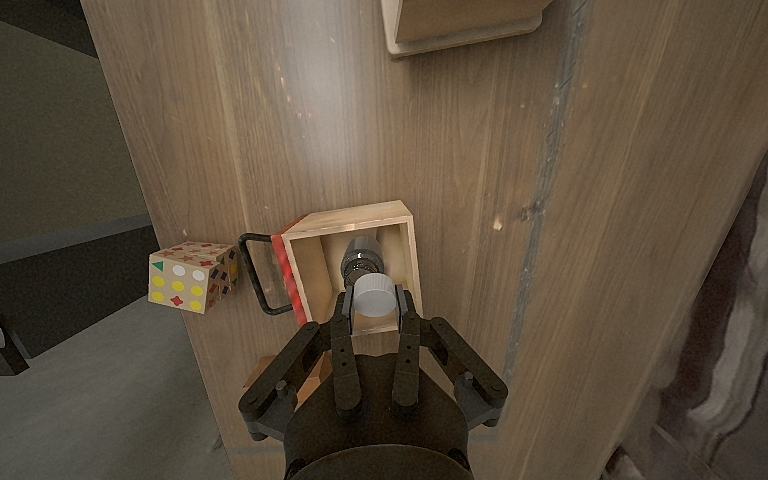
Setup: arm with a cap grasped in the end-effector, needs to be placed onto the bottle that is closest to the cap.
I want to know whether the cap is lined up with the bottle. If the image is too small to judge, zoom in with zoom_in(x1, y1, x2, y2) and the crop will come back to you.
zoom_in(320, 230, 440, 350)
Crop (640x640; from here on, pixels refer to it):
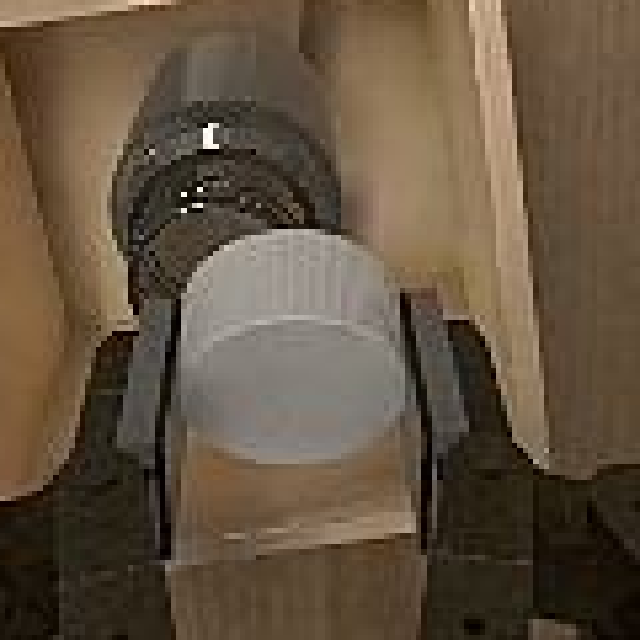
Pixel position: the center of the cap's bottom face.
(291, 306)
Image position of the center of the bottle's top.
(219, 285)
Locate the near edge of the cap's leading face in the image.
(298, 228)
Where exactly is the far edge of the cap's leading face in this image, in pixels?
(285, 375)
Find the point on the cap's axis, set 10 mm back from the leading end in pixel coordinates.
(292, 353)
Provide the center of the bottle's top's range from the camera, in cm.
21.2 cm
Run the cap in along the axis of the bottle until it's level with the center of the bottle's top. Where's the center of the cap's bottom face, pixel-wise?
(291, 284)
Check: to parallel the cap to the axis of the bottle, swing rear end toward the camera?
yes
